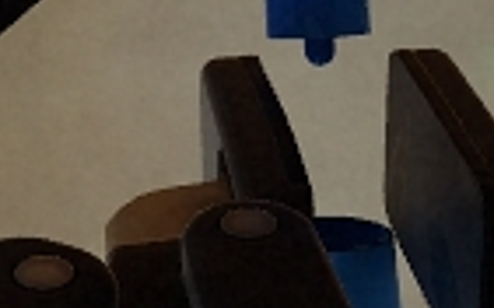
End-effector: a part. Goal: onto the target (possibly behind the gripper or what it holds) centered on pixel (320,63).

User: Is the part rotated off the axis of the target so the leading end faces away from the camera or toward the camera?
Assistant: toward
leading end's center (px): (329, 231)
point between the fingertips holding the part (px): (319, 133)
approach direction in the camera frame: [-0.06, -1.00, -0.02]
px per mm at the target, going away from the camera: 0.7
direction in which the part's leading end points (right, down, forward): [-0.05, -0.99, -0.12]
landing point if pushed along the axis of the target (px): (320, 69)
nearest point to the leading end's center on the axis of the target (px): (329, 218)
